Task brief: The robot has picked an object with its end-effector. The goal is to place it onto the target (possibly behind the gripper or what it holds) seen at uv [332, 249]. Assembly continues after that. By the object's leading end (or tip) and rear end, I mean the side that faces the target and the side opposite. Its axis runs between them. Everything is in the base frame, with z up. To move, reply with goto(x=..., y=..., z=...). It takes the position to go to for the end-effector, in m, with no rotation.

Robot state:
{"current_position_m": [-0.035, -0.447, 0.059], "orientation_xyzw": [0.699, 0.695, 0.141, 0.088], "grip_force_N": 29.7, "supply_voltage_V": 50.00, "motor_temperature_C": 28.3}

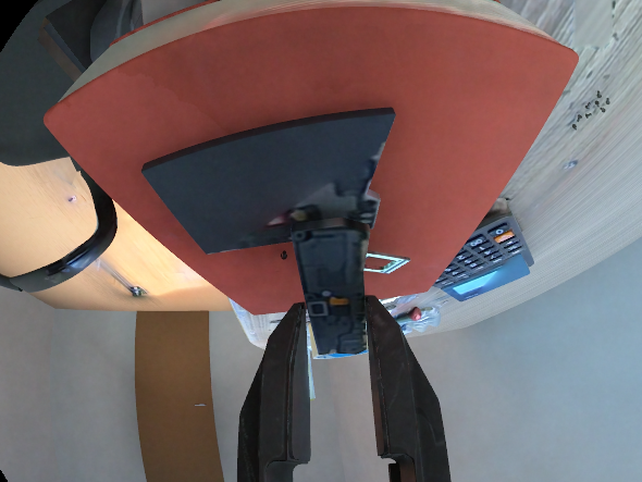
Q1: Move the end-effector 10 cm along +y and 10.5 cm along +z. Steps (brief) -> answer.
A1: Now at [-0.035, -0.447, 0.059]
Move by [0.000, 0.100, 0.105]
x: -0.035 + 0.000 = -0.035
y: -0.447 + 0.100 = -0.347
z: 0.059 + 0.105 = 0.164
Answer: goto(x=-0.035, y=-0.347, z=0.164)
